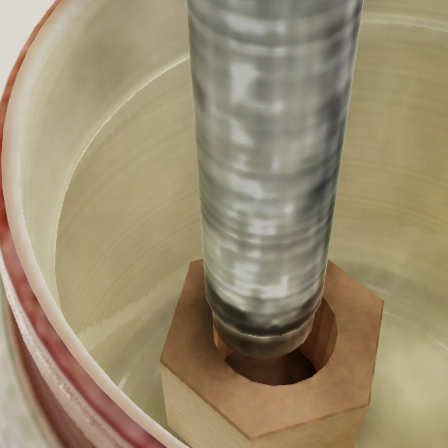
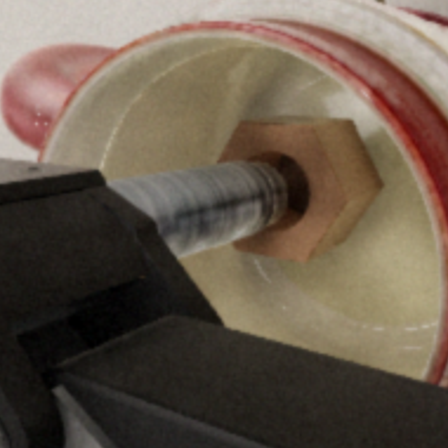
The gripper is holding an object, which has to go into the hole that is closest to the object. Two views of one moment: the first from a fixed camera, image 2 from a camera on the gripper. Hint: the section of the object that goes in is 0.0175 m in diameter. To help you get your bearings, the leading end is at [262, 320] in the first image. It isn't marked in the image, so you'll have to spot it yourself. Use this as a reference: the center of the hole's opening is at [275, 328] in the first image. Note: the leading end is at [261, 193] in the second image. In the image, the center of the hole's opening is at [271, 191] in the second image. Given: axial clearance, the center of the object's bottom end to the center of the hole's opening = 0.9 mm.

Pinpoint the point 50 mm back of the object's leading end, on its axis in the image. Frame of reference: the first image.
[271, 73]

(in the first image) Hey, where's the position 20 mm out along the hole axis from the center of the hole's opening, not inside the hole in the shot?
[283, 258]

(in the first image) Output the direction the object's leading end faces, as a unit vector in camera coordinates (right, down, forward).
[-0.01, 0.60, 0.80]

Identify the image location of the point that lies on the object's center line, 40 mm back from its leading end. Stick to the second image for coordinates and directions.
[161, 216]

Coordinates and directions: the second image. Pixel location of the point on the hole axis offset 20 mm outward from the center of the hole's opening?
[230, 204]

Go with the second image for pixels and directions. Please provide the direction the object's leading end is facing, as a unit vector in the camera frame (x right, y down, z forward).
[0.64, -0.11, 0.76]

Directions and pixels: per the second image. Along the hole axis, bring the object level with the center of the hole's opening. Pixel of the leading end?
[263, 193]

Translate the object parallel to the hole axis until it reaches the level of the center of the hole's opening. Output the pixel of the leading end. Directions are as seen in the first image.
[262, 323]

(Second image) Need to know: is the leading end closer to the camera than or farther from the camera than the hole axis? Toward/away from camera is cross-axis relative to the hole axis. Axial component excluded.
Farther

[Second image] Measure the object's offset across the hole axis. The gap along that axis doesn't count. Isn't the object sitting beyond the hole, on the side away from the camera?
Yes

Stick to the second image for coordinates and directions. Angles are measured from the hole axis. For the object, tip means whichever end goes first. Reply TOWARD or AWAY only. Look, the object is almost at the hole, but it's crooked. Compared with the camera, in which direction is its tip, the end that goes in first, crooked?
TOWARD

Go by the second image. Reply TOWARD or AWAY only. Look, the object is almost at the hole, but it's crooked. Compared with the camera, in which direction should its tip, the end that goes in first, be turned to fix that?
AWAY

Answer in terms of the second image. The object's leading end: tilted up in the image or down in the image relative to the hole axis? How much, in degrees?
Down, 2°

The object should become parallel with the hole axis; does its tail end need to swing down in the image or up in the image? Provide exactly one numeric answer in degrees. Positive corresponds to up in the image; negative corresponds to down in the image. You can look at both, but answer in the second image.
-2

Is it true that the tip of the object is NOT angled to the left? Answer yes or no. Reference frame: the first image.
yes

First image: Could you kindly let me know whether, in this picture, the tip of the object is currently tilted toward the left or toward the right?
The tip is tilted toward the right.
